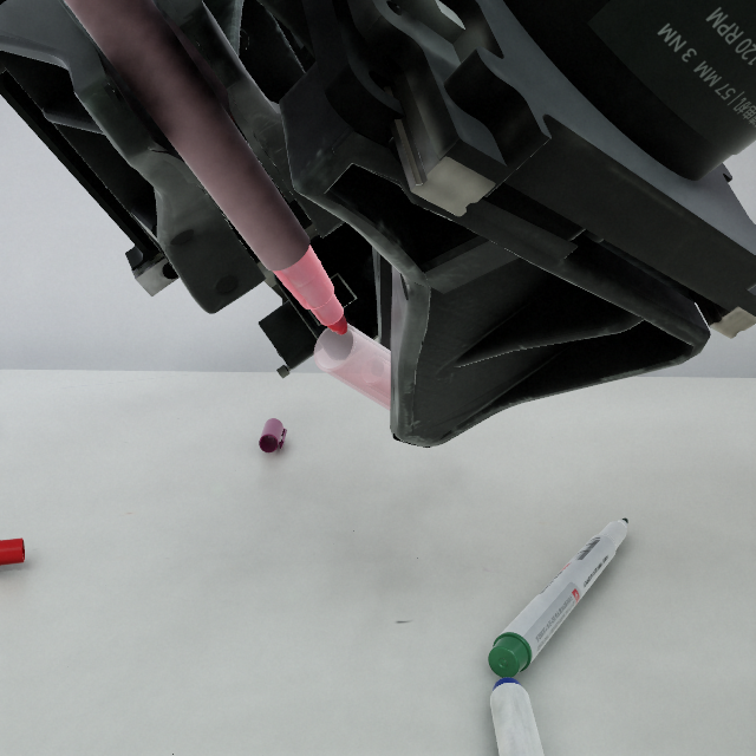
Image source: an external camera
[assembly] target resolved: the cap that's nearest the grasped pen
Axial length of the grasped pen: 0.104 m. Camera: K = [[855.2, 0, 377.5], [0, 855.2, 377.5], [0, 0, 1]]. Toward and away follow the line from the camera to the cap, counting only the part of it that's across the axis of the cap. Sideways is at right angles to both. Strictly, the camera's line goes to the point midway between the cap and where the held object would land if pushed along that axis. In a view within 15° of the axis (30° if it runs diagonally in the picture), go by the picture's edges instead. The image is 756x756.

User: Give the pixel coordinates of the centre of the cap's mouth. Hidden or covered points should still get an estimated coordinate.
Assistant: (334, 346)
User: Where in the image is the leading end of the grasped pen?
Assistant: (344, 332)
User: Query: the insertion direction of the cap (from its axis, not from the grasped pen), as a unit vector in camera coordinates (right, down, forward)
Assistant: [0.57, 0.35, 0.75]
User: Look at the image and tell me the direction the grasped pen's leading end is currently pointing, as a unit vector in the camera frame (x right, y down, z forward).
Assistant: [0.44, 0.62, 0.66]
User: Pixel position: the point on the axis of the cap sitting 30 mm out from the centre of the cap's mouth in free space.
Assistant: (247, 292)
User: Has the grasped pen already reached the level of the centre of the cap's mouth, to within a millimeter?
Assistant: Yes
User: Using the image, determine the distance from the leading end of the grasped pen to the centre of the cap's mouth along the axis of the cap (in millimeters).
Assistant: 1 mm
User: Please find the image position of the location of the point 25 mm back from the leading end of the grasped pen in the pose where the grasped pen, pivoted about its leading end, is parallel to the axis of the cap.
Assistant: (274, 286)
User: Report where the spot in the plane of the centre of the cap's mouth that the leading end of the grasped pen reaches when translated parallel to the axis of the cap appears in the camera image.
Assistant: (346, 333)
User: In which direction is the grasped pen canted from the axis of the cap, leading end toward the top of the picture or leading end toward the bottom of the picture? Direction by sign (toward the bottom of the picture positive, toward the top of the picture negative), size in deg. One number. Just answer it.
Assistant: 17
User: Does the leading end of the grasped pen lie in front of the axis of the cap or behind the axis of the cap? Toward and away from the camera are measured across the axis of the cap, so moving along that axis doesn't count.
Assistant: In front
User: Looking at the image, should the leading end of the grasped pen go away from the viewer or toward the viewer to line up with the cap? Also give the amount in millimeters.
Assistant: Away, 1 mm
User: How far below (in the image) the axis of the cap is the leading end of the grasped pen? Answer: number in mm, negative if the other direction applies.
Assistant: -4
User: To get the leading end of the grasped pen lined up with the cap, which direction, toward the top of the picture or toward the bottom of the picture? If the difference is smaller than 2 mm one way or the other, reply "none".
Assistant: Down
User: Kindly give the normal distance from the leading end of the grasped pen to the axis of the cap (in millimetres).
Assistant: 4 mm
